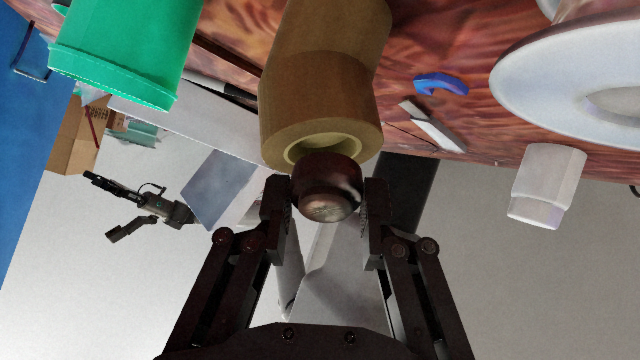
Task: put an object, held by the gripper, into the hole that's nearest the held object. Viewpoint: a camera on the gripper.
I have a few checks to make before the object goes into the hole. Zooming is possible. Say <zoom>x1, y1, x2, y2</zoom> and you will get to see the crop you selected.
<zoom>250, 70, 410, 230</zoom>
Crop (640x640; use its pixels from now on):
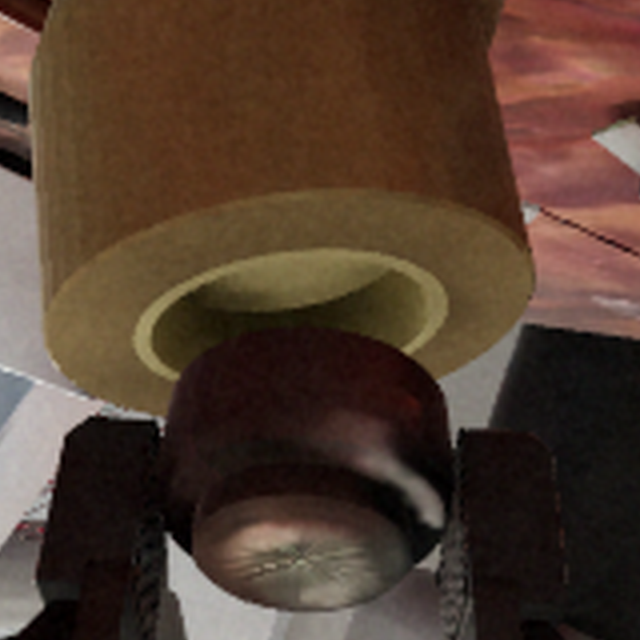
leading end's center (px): (308, 418)
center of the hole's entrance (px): (291, 329)
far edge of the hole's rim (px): (299, 384)
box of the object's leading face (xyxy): [169, 325, 448, 495]
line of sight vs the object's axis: 52.8°
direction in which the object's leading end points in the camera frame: [0.06, -0.81, 0.59]
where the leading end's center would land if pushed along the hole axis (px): (293, 310)
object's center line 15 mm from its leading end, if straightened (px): (327, 558)
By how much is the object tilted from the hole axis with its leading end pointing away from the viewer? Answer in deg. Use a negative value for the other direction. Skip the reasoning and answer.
16.3
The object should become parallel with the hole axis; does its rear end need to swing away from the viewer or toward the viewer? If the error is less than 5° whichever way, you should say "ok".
away
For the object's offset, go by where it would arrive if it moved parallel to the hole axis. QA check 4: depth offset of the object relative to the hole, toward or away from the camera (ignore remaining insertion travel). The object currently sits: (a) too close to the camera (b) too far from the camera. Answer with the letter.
a
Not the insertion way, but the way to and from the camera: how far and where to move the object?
4.7 mm farther from the camera
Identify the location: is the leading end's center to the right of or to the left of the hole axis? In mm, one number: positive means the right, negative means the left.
0.5
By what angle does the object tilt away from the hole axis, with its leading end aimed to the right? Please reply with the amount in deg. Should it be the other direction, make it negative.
8.7
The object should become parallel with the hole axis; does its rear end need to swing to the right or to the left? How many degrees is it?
right, 8.7°
